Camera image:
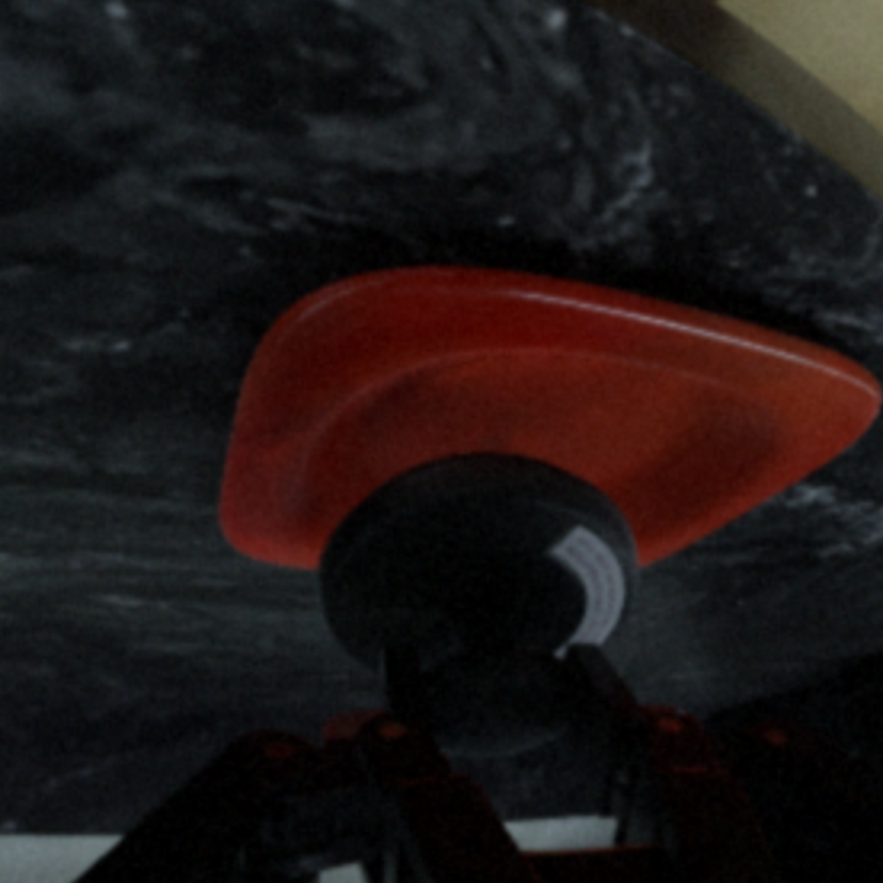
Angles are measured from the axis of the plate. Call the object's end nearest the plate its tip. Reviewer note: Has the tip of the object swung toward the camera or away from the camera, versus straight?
The tip has swung 25° away from the camera.
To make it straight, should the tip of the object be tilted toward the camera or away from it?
The tip should be tilted 25° toward the camera.
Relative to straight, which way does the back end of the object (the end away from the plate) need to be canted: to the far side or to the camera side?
Far side
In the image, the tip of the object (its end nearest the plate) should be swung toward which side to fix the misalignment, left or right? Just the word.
right
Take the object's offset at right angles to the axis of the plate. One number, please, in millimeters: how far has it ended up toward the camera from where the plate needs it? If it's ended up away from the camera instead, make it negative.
+7.4 mm
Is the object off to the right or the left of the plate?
It's off to the left.
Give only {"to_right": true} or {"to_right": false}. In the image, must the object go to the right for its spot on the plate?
{"to_right": true}
